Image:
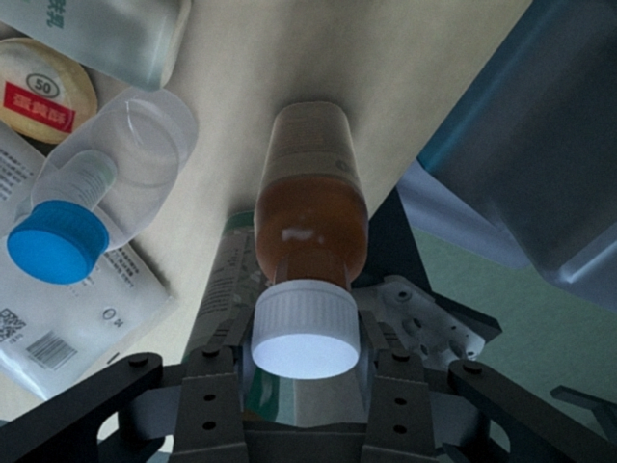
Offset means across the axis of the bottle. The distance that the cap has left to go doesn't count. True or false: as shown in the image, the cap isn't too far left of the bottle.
False

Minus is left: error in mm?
-2 mm

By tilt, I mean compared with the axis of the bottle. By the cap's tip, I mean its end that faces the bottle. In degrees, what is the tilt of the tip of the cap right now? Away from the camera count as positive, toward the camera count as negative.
-10°

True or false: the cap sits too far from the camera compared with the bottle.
False

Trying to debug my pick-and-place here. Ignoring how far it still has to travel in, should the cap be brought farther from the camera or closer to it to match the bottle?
Farther
